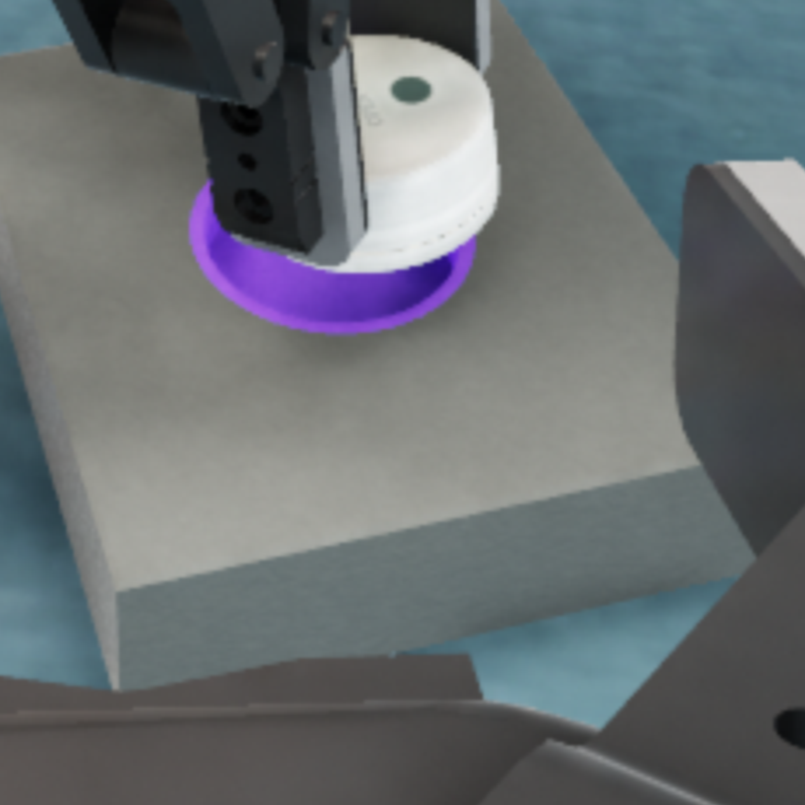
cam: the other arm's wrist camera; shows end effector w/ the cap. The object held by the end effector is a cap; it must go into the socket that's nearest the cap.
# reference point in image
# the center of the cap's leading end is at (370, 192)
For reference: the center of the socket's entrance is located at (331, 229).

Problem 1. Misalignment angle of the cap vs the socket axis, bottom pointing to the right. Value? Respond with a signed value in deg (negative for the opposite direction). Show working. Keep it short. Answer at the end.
Bottom at (370, 192)
10 mm back along its center line: (364, 142)
If it were straight, that would be at (373, 145)
The difference has a component of 9.5 px to the left
At about 6.41 px/mm, that's 9.5 / 6.41 = 1.5 mm
Its upper end leans asin(1.5 / 10) = 9° that way, so its bottom points to the right
=> +9
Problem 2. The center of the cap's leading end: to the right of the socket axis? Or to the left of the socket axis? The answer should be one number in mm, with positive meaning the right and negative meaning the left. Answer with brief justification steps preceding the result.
Bottom at (370, 192), socket at (331, 229)
Gap along the axis ≈ 13.7 mm
Pushed straight in, it lands at (365, 254)
Its miss has a component of 35.7 px to the right
Scale that way ≈ 6.09 px/mm
Offset = 35.7 / 6.09 = 5.9 mm
=> +5.9
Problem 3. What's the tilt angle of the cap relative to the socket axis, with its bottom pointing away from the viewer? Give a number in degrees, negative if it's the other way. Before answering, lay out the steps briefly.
If it were straight, the cap would be seen about 48° from end-on
It's seen about 52° from end-on
Its upper end leans 52 - 48 = 4° away from the viewer, so its bottom points toward the viewer
=> -4
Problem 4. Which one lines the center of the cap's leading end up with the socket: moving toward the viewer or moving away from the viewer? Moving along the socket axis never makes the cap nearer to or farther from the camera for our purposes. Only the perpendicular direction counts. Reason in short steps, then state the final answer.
Bottom at (370, 192), socket at (331, 229)
Gap along the axis ≈ 13.7 mm
Pushed straight in, it lands at (365, 254)
Its miss has a component of 21.5 px toward the viewer
Scale that way ≈ 4.18 px/mm
Offset = 21.5 / 4.18 = 5.1 mm
=> away
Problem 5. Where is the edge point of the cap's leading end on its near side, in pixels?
(363, 274)
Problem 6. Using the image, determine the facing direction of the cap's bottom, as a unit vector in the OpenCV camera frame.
[0.16, 0.84, 0.52]
